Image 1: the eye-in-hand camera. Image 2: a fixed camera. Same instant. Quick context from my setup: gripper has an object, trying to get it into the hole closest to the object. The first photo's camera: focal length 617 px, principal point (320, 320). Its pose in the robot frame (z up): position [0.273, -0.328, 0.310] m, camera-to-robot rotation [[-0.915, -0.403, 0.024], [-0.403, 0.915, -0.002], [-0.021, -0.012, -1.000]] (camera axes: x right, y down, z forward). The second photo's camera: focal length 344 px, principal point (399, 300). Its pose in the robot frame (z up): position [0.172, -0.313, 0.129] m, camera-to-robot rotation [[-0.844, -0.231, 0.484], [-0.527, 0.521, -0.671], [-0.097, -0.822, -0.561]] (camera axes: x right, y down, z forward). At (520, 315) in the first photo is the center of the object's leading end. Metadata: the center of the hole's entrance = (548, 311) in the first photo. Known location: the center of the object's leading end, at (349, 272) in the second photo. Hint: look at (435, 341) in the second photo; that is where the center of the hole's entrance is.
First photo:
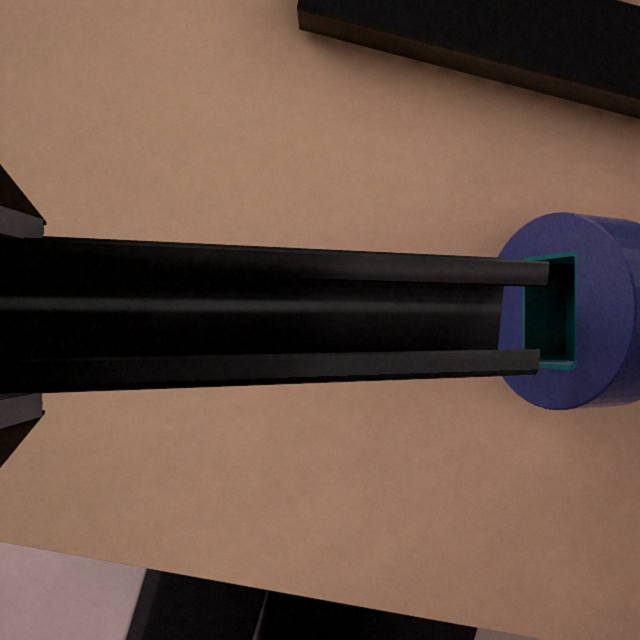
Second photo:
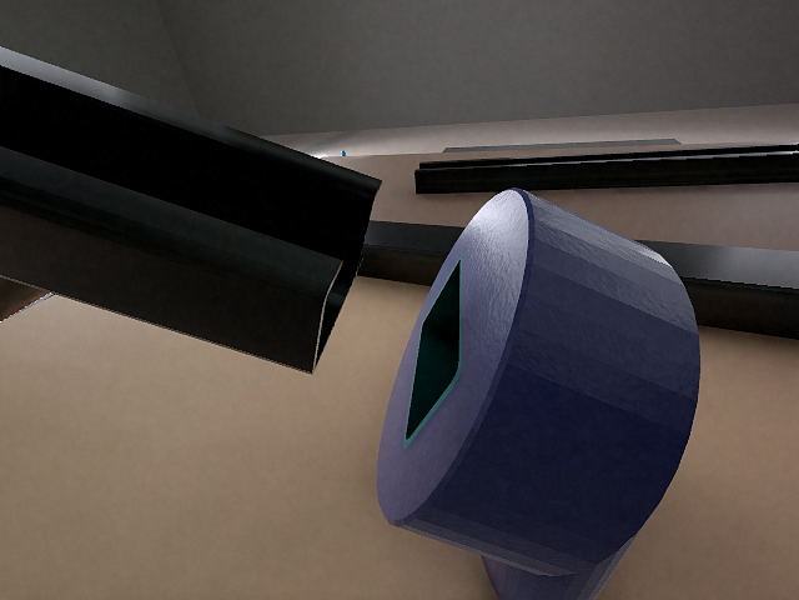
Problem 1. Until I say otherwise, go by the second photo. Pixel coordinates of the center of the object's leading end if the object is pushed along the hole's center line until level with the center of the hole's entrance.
(455, 315)
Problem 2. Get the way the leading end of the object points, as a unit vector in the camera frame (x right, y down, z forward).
[0.95, 0.31, 0.06]
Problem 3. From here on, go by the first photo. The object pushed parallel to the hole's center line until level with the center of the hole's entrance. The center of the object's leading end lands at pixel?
(570, 316)
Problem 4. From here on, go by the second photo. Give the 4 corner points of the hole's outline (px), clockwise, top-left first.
(460, 258), (458, 372), (404, 444), (422, 324)
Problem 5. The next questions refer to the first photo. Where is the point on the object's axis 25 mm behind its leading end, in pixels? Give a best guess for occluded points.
(458, 314)
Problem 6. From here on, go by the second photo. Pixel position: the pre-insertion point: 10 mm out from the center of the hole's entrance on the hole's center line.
(395, 325)
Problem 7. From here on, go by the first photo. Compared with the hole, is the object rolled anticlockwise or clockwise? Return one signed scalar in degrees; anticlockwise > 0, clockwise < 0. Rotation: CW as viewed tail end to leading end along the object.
-9
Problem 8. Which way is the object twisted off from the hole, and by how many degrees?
Clockwise, 9°
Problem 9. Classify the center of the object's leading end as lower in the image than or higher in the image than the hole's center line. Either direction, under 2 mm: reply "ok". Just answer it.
ok
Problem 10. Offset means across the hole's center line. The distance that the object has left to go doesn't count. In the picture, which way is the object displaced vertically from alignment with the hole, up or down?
Down
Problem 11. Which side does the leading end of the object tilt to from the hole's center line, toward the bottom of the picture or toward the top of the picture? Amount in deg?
1 deg up
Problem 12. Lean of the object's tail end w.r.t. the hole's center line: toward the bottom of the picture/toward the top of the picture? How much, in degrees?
1 deg down
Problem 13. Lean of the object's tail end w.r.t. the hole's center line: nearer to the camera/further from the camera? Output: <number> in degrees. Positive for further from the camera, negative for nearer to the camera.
4
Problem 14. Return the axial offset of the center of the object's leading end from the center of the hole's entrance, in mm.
24
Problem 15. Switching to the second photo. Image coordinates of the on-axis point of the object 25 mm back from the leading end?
(230, 232)
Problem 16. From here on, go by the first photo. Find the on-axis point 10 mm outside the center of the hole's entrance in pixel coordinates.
(528, 311)
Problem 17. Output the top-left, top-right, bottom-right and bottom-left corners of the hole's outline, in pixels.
(524, 261), (574, 255), (574, 365), (524, 362)
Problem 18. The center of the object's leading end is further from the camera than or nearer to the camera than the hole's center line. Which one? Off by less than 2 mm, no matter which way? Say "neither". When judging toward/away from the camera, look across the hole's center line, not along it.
nearer
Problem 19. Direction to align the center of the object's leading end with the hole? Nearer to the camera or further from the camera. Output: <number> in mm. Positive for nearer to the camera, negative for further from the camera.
-10
